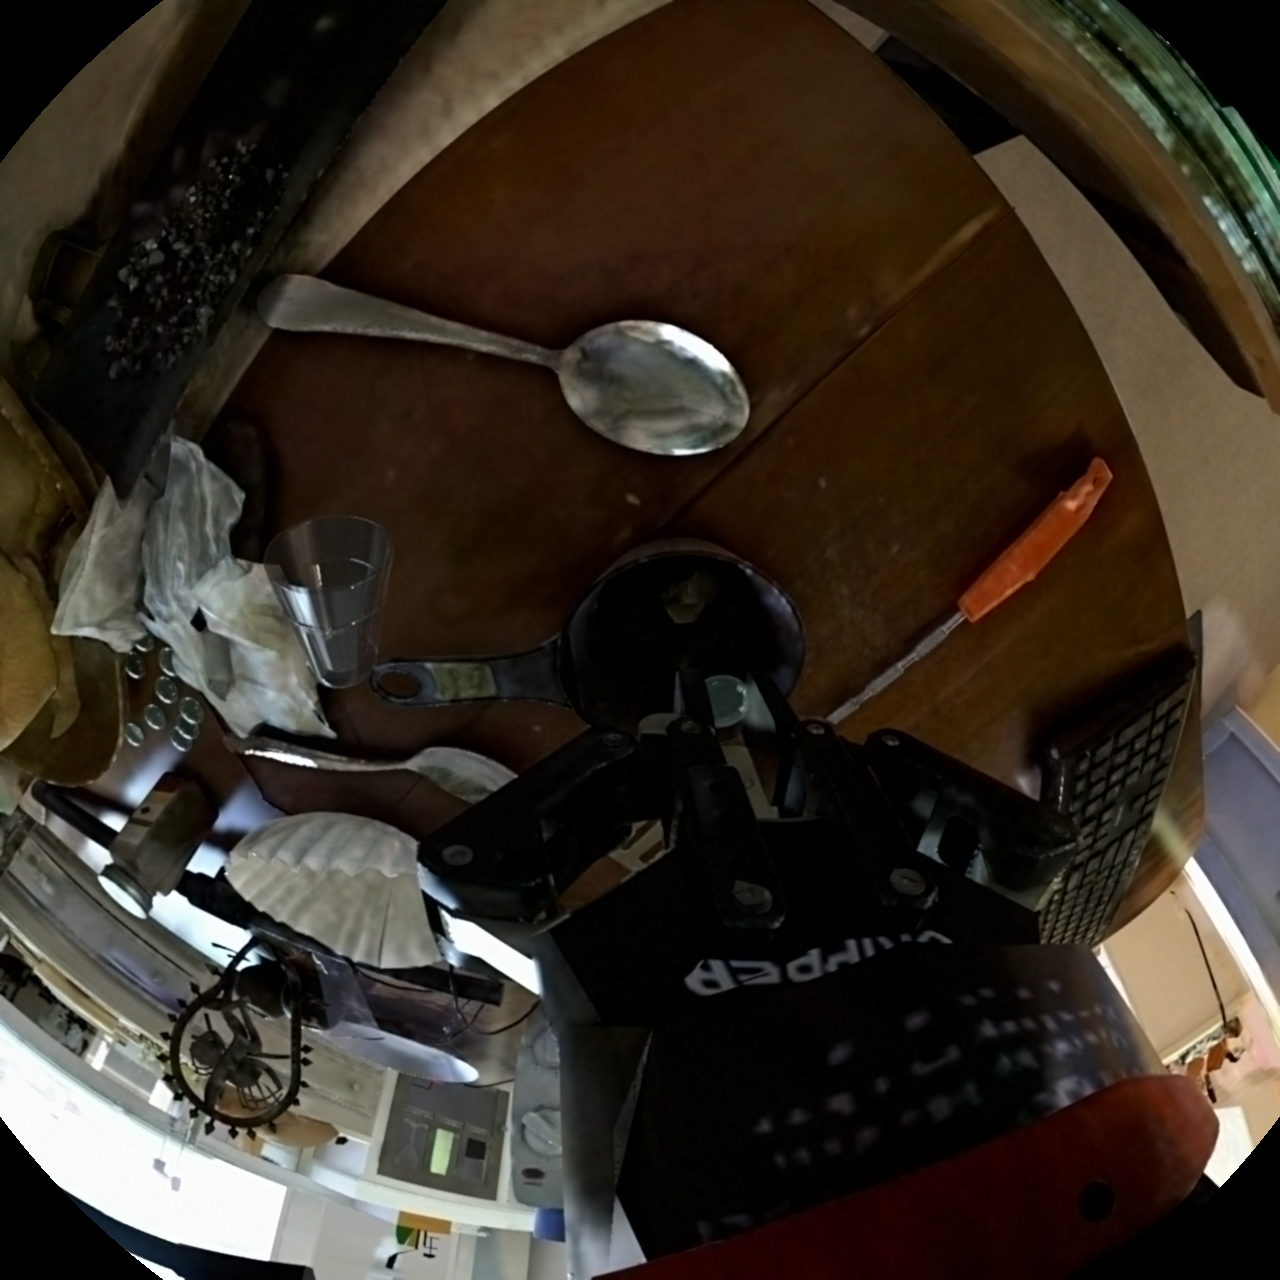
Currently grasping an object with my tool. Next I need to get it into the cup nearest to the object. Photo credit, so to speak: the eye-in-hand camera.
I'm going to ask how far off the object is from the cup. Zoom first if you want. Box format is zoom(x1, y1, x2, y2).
zoom(470, 340, 990, 860)
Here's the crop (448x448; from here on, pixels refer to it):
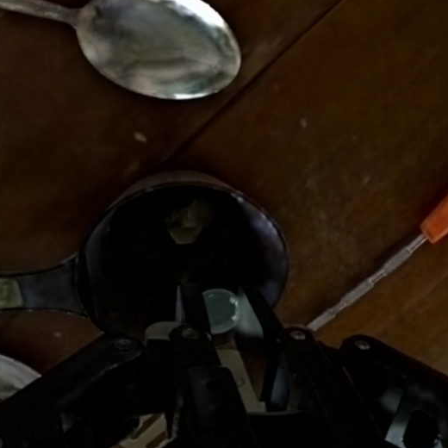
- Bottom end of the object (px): [214, 305]
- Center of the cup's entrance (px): [184, 280]
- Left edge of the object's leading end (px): [190, 308]
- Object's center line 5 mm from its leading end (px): [216, 314]
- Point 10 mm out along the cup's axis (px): [185, 294]
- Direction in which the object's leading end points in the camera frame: [0.00, -0.56, 0.83]
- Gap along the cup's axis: 21.6 mm
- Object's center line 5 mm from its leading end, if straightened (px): [216, 313]
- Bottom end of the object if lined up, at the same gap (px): [187, 312]
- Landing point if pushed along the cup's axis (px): [209, 274]

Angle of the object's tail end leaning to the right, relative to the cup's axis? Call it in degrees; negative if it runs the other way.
1

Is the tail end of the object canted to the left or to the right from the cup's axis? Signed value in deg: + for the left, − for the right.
-1

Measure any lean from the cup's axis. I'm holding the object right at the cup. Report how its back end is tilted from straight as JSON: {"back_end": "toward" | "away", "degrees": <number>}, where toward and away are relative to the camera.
{"back_end": "away", "degrees": 4}

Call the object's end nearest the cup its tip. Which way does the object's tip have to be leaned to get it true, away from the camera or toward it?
Away

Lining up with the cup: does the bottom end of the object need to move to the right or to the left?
Left

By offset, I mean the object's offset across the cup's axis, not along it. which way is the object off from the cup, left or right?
right
